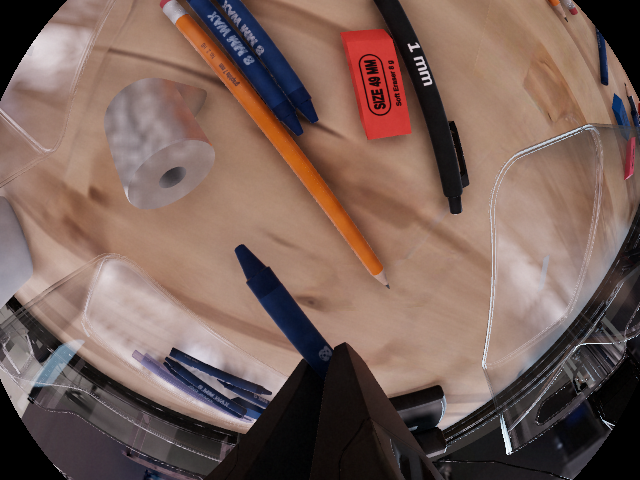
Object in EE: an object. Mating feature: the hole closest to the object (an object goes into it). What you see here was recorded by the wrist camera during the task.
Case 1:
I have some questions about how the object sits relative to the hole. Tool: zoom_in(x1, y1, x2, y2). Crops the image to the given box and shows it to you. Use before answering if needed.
zoom_in(140, 130, 360, 350)
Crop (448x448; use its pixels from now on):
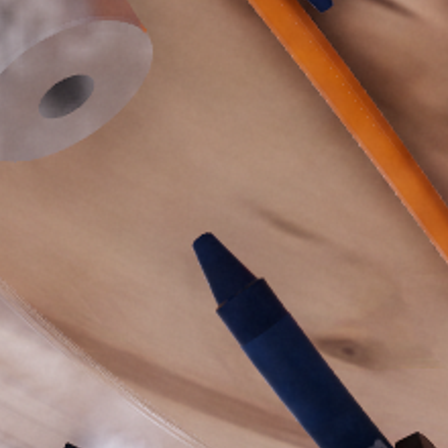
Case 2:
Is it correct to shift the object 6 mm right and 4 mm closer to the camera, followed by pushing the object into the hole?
No. That move goes the wrong way. Move the object 6 mm left and 4 mm closer to the camera. Then push it straight in.
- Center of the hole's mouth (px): (66, 97)
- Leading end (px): (200, 237)
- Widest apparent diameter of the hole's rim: 63 px
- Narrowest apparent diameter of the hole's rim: 33 px
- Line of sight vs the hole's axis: 58°
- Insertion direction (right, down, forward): [-0.59, -0.81, 0.00]
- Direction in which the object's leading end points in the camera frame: [-0.58, -0.82, -0.02]
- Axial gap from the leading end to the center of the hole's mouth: 27 mm
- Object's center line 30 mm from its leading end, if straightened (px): (332, 415)
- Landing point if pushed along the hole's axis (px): (107, 89)
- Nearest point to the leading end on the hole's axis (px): (161, 257)
